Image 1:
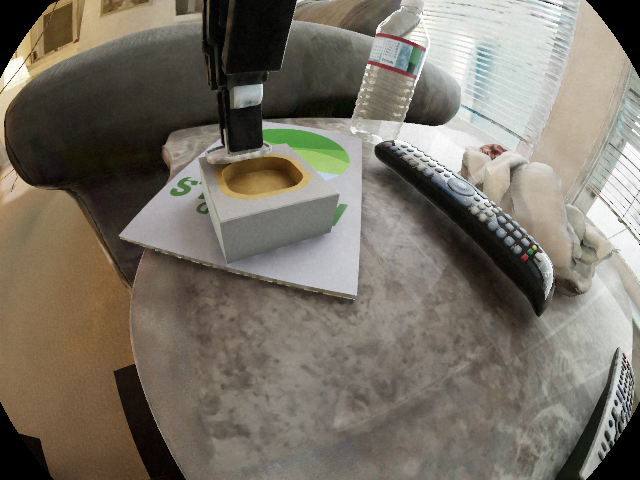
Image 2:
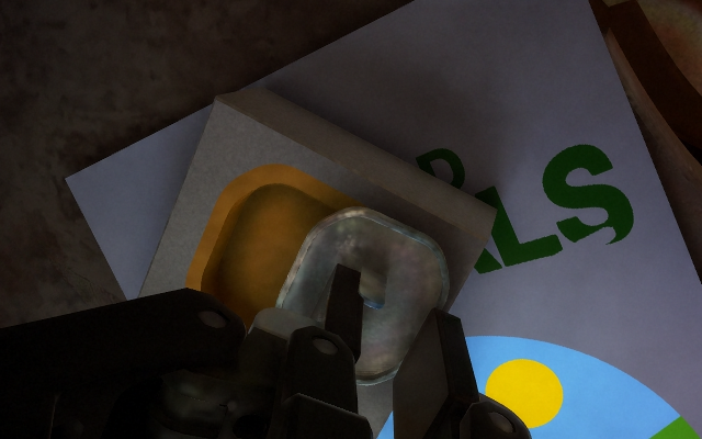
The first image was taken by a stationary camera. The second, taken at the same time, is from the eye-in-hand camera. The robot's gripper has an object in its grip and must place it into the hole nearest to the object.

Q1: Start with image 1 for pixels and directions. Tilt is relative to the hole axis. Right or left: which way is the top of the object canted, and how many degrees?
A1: Left, 5 degrees

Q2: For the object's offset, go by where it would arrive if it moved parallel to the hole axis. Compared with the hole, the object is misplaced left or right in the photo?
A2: Left

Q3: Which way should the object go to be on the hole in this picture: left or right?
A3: right

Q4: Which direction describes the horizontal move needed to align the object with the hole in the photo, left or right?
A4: Right

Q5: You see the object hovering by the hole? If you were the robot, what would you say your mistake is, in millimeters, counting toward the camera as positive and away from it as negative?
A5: -14.6 mm

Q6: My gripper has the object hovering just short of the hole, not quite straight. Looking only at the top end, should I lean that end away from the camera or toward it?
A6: Toward the camera.
